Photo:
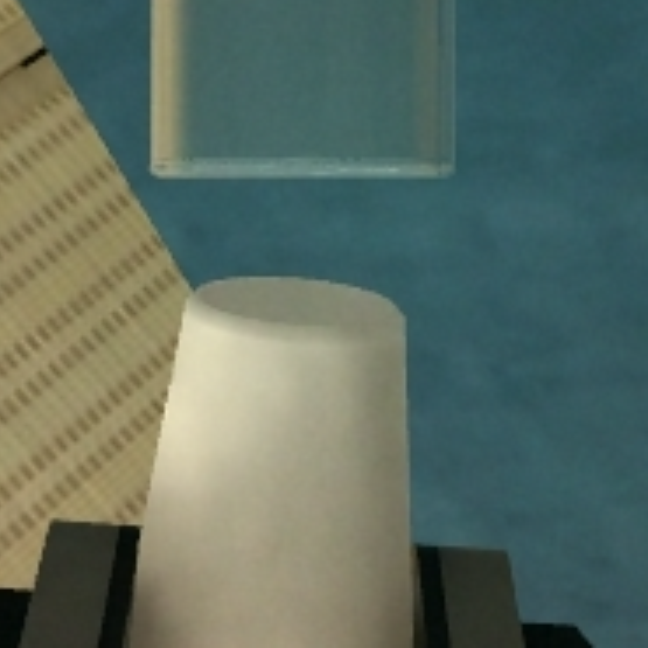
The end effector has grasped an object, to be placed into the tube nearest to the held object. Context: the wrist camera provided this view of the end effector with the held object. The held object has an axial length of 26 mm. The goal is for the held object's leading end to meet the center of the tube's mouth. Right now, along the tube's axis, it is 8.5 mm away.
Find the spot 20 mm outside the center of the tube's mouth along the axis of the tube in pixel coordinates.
(302, 467)

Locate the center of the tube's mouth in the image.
(303, 177)

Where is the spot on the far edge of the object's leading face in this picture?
(297, 276)

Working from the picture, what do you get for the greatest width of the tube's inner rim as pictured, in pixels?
269

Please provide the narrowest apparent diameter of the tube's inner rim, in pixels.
4

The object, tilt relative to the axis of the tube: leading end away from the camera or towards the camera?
towards

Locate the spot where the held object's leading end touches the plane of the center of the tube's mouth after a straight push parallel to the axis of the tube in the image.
(296, 177)

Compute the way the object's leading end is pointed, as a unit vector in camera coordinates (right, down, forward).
[0.08, -0.98, -0.16]

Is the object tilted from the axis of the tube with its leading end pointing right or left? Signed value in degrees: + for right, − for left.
5

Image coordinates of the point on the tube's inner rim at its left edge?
(167, 176)

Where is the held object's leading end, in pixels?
(296, 300)

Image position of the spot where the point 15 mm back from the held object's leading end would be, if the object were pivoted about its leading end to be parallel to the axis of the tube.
(295, 518)
